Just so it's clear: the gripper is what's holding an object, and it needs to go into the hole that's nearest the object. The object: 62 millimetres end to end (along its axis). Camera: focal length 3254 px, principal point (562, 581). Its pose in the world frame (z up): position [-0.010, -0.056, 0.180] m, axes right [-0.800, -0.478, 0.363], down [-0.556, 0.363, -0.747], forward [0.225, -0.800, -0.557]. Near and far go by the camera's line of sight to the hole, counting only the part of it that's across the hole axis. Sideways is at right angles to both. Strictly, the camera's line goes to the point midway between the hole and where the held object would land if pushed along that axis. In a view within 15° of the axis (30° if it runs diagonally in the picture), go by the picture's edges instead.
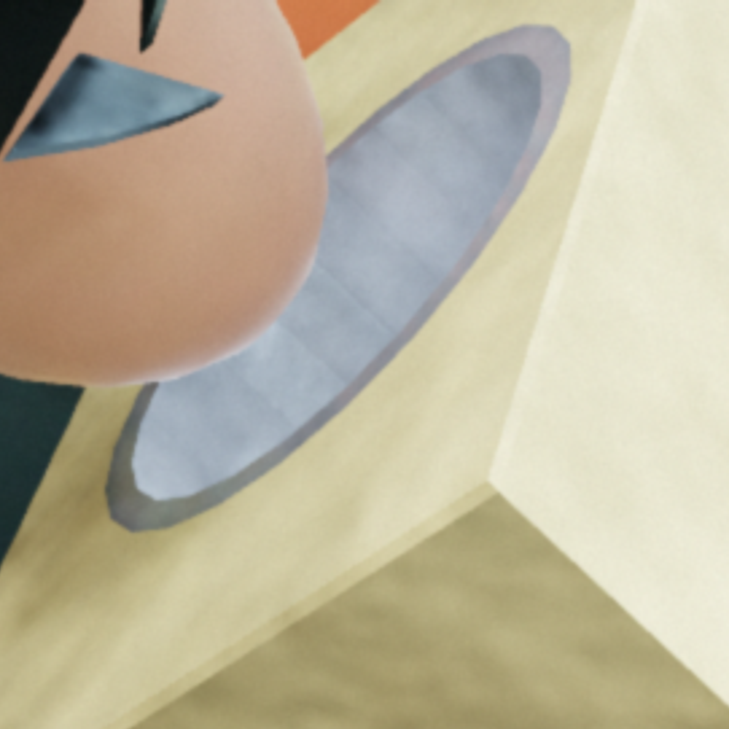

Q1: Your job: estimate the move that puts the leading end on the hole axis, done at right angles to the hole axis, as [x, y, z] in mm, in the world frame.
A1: [3.3, -7.3, 0.6]
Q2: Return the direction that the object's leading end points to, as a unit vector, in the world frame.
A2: [-0.84, -0.41, -0.36]
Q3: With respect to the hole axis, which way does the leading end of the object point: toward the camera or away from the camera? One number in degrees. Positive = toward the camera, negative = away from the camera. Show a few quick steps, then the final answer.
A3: If it were straight, the object would be seen about 74° from end-on
It's seen about 77° from end-on
Its rear end leans 77 - 74 = 3° away from the camera, so its leading end points toward the camera
So: 3
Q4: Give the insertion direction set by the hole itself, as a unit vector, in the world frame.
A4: [-0.80, -0.40, -0.44]
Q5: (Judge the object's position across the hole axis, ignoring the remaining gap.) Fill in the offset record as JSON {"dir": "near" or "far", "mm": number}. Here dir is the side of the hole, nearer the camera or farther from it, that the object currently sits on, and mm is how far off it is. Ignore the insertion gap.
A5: {"dir": "near", "mm": 6.8}
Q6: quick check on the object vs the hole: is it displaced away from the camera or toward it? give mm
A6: toward the camera, 6.8 mm
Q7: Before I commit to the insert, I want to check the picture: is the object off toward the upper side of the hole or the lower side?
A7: It's off toward the lower side in the picture.
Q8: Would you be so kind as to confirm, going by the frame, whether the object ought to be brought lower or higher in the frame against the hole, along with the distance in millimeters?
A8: Higher, 4.3 mm
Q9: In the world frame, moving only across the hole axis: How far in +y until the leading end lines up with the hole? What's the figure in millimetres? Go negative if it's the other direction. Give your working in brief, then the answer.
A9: Move down in the image ≈ -4.3 mm, along [0.14, 0.58, -0.80]
Move away from the camera ≈ 6.8 mm, along [0.58, -0.71, -0.41]
y: -4.3 × 0.58 + 6.8 × -0.71 = -7.3 mm
So: -7.3
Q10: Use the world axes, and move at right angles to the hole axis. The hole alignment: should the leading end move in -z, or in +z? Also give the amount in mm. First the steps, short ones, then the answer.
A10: Move down in the image ≈ -4.3 mm, along [0.14, 0.58, -0.80]
Move away from the camera ≈ 6.8 mm, along [0.58, -0.71, -0.41]
z: -4.3 × -0.8 + 6.8 × -0.41 = 0.7 mm
So: +z, 0.7 mm
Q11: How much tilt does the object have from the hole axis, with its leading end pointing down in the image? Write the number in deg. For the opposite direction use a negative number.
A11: -4
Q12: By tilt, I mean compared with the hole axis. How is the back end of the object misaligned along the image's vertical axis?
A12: Tilted down
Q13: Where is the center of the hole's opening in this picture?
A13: (332, 271)
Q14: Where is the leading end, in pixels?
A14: (283, 307)
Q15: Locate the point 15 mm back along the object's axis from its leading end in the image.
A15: (116, 172)
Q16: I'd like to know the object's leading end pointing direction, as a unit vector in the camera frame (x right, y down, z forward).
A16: [0.73, 0.59, 0.34]
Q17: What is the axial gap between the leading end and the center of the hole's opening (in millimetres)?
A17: 2.8 mm
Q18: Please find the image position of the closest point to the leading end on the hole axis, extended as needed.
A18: (305, 245)
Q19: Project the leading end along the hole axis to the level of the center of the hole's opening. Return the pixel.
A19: (311, 333)
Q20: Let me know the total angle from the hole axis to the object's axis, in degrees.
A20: 5 degrees
